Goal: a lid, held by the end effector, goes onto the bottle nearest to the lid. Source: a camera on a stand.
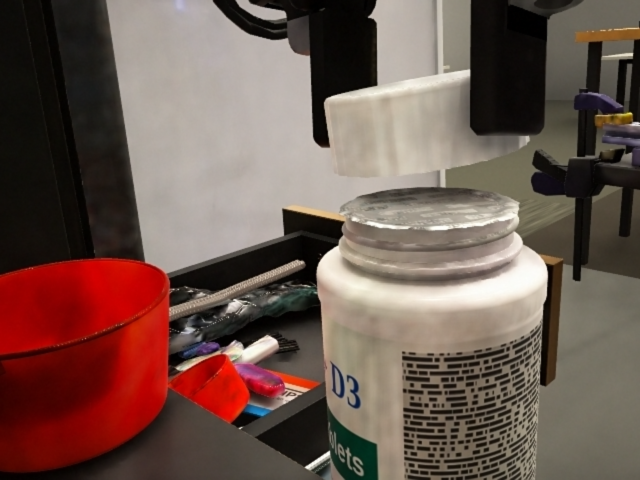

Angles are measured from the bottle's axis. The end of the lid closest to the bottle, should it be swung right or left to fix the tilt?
It should be swung left.
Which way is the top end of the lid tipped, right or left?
It's tipped left.
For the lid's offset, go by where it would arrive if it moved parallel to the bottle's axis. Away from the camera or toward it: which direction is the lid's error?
Away from the camera.
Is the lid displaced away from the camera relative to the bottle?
Yes
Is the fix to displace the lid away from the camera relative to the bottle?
No
